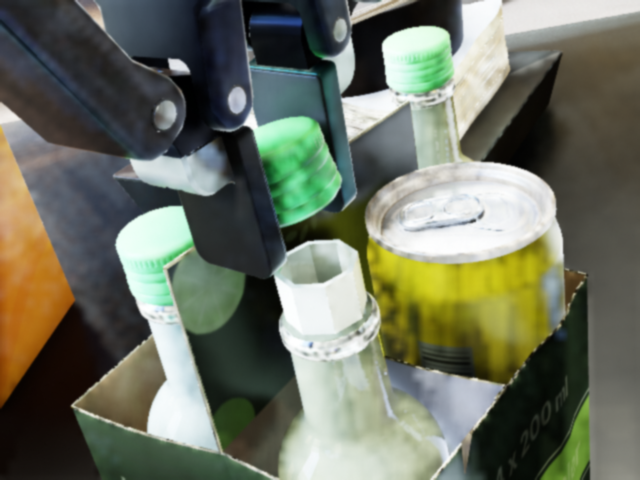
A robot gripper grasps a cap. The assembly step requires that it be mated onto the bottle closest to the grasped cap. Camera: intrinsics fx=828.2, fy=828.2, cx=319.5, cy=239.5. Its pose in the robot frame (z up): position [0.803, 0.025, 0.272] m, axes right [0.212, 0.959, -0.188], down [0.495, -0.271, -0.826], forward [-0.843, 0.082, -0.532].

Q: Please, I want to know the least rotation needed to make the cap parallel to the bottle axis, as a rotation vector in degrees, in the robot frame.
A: [-8, 8, 0]
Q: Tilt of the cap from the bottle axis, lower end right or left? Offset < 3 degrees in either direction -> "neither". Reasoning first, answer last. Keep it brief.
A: Lower end at x=292, y=204
10 mm back along its center line: x=276, y=167
If it were straight, that would be at x=283, y=167
The difference has a component of 6.8 px left
At about 4.37 px/mm, that's 6.8 / 4.37 = 1.6 mm
Its top leans asin(1.6 / 10) = 9° that way, so its lower end points right
Final answer: right
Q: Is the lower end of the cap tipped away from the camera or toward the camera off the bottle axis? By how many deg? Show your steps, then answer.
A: If it were straight, the cap would be seen about 61° from end-on
It's seen about 69° from end-on
Its top leans 69 - 61 = 8° away from the camera, so its lower end points toward the camera
Final answer: 8 degrees toward
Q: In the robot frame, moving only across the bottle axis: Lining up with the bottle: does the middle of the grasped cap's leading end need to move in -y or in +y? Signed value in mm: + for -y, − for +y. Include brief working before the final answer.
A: Move right ≈ 2.0 mm, along [0.08, 1.00, 0.00]
Move away from the camera ≈ -5.8 mm, along [-1.00, 0.08, 0.00]
y: 2.0 × 1.0 + -5.8 × 0.08 = 1.5 mm
Final answer: -1.5
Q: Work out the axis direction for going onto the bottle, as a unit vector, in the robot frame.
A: [0.00, 0.00, -1.00]
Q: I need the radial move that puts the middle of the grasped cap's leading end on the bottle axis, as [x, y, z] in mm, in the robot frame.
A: [5.9, 1.6, 0.0]
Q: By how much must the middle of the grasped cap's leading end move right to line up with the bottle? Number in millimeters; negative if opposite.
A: 2.0
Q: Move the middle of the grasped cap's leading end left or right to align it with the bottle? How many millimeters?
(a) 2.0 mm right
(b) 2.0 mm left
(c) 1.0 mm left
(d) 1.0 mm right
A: a
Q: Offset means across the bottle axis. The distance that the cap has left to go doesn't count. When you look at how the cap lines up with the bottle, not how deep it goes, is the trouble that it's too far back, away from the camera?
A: Yes
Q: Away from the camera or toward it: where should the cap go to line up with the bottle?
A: Toward it
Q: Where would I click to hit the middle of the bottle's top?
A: x=315, y=262
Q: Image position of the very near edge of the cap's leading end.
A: x=296, y=225
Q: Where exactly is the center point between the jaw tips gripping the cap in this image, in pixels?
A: x=285, y=228
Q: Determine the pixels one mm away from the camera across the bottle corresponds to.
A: 2.3
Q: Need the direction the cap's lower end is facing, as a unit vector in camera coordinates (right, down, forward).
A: [0.35, 0.84, 0.41]
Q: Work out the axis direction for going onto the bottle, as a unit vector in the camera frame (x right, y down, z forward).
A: [0.19, 0.83, 0.53]
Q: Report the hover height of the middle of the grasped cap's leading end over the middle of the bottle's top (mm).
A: 13.7
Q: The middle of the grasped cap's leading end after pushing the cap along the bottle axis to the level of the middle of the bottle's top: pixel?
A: x=304, y=252
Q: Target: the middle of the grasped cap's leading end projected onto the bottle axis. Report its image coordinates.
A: x=303, y=214
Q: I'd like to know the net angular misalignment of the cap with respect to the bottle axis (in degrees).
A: 12
